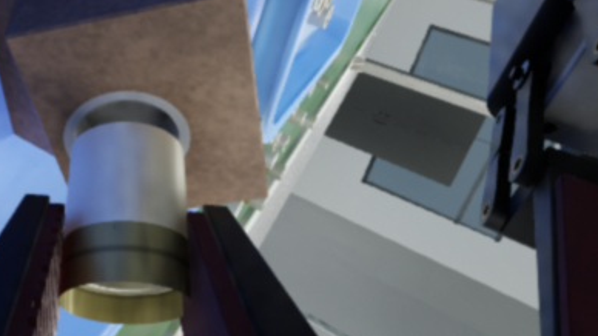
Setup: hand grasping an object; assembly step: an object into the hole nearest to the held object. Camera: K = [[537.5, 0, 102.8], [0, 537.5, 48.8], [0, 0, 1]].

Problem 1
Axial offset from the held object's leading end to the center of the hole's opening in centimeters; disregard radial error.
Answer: 1.0 cm
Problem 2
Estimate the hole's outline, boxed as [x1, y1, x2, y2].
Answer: [74, 99, 179, 176]
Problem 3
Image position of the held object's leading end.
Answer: [127, 152]
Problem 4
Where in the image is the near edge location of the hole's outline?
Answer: [125, 99]
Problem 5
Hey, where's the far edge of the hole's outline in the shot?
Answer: [127, 176]
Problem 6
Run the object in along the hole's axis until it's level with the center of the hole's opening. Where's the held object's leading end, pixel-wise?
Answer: [126, 121]
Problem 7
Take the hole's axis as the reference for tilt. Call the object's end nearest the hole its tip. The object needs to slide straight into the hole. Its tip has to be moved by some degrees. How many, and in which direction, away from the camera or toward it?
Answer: 14 degrees, away from the camera.
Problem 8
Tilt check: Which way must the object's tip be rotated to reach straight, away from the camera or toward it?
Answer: The tip must be rotated 14° away from the camera.
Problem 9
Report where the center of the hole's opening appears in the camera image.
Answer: [126, 140]
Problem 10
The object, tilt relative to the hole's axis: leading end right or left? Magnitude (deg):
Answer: 1° right
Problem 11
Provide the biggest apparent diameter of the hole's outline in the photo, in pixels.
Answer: 105
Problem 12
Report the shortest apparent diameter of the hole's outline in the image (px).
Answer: 76
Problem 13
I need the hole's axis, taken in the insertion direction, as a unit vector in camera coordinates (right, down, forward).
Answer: [0.02, -0.57, 0.82]
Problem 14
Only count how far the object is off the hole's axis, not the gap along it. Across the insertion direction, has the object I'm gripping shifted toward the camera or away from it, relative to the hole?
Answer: It has shifted toward the camera.
